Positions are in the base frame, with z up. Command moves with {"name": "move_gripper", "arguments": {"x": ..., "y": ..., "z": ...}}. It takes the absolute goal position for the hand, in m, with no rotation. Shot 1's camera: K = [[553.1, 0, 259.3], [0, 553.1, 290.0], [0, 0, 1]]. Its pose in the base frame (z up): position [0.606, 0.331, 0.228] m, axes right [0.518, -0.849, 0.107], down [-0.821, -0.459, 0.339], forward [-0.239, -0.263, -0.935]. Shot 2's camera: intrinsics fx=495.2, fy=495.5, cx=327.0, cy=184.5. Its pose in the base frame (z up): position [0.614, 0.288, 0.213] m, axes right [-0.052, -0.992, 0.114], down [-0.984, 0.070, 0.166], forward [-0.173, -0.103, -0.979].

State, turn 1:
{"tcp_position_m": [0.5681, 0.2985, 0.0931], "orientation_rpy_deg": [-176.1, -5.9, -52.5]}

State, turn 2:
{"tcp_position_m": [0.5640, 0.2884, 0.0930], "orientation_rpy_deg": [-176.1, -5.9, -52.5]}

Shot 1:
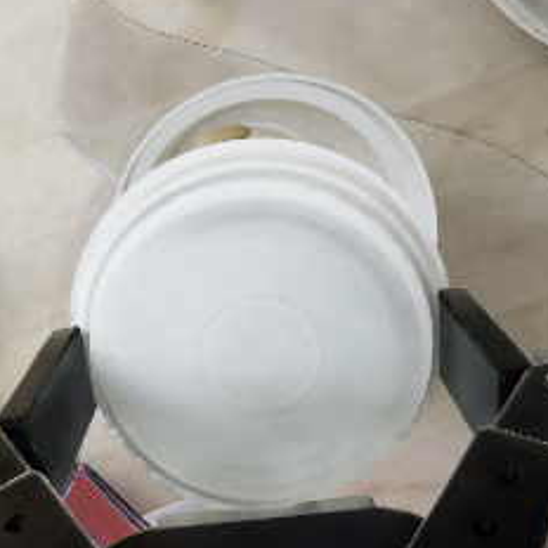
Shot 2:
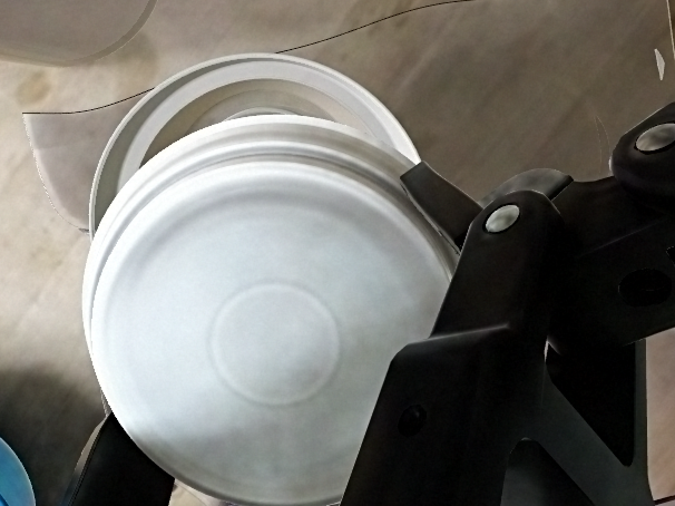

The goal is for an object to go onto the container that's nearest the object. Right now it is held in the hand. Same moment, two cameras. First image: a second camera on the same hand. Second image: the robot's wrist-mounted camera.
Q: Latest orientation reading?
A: [-176.1, -5.9, -52.5]

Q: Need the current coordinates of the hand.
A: [0.5640, 0.2884, 0.0930]

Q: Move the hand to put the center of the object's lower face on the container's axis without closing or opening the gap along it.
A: {"name": "move_gripper", "arguments": {"x": 0.5823, "y": 0.2911, "z": 0.0930}}
